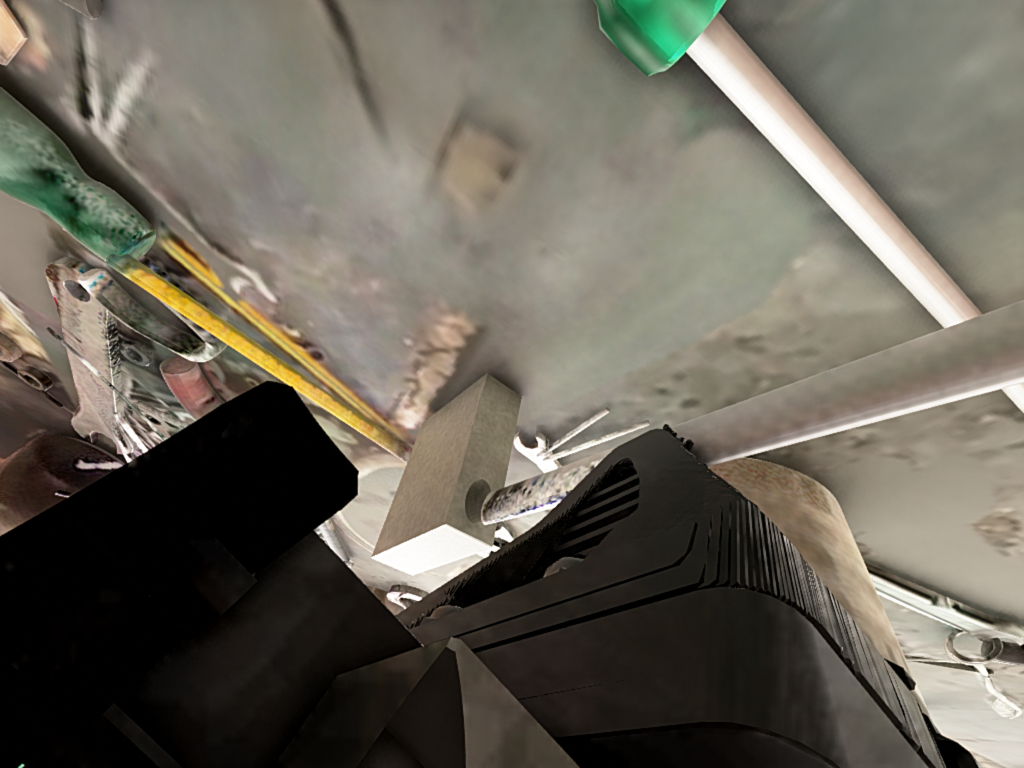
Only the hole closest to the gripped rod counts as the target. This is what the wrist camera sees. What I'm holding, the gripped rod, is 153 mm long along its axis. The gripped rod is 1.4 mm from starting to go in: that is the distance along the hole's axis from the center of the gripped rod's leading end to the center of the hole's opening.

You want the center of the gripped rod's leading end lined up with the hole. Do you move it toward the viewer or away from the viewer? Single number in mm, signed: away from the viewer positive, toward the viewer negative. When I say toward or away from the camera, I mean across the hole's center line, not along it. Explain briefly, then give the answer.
Leading end at (488, 508), hole at (478, 500)
Gap along the axis ≈ 1.4 mm
Pushed straight in, it lands at (486, 509)
Its miss has a component of 3.9 px away from the viewer
Scale that way ≈ 2.08 px/mm
Offset = 3.9 / 2.08 = 1.9 mm
Answer: -1.9
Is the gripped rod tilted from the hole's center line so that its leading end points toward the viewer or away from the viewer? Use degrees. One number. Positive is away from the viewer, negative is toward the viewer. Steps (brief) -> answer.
If it were straight, the gripped rod would be seen about 40° from end-on
It's seen about 34° from end-on
Its tail end leans 40 - 34 = 6° toward the viewer, so its leading end points away from the viewer
Answer: 6
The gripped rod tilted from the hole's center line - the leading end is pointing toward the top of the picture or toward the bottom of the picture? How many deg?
3 degrees up
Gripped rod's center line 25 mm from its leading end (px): (529, 495)
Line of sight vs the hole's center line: 39 degrees
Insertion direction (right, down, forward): [-0.63, 0.45, 0.63]
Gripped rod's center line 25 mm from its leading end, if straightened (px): (532, 488)
